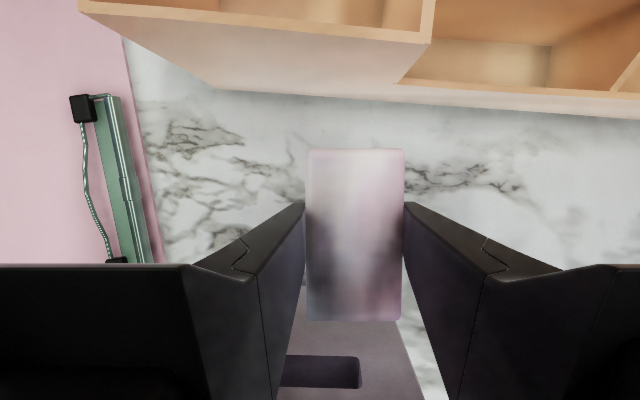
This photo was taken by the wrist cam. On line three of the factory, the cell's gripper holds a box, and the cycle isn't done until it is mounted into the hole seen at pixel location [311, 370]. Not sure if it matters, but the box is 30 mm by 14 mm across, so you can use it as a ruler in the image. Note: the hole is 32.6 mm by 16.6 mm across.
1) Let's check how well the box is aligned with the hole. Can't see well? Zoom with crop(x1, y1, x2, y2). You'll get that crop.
crop(150, 30, 520, 400)
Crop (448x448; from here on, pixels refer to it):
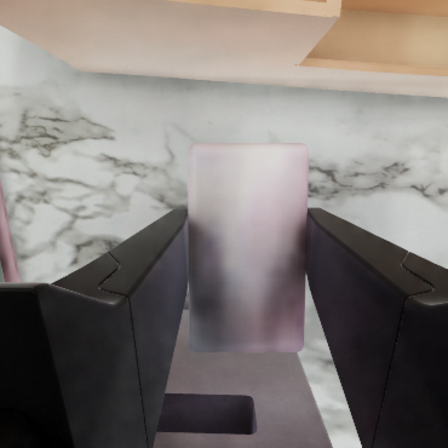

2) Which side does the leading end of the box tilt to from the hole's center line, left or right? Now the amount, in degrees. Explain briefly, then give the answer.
Leading end at [244, 343]
50 mm back along its center line: [246, 159]
If it were straight, that would be at [247, 159]
The difference has a component of 1.2 px left
At about 3.88 px/mm, that's 1.2 / 3.88 = 0.3 mm
Its back end leans asin(0.3 / 50) = 0° that way
Answer: 0 deg

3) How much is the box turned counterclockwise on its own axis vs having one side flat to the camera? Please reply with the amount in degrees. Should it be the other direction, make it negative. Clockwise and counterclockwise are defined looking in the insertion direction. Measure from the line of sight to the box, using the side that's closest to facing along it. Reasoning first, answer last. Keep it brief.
Across its leading end, its midline runs from [190, 343] to [299, 343]
Square to the camera, that would run from [190, 341] to [300, 345]
So it's rolled about 6° counterclockwise
Answer: 6

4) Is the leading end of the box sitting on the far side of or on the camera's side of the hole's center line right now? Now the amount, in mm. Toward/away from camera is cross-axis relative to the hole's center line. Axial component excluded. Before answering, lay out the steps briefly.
Leading end at [244, 343], hole at [195, 412]
Gap along the axis ≈ 18.4 mm
Pushed straight in, it lands at [243, 405]
Its miss has a component of 8.1 px away from the camera
Scale that way ≈ 2.28 px/mm
Offset = 8.1 / 2.28 = 3.6 mm
Answer: far side, 3.6 mm

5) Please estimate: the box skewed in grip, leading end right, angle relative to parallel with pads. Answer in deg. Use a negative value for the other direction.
-1

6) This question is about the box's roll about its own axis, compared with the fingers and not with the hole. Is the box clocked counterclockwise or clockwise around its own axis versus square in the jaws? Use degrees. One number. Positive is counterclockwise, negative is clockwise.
3

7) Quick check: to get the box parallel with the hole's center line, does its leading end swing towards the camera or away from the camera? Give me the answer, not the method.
away
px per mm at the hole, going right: 3.7
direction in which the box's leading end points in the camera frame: [0.00, 0.99, 0.10]
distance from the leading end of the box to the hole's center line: 13.8 mm
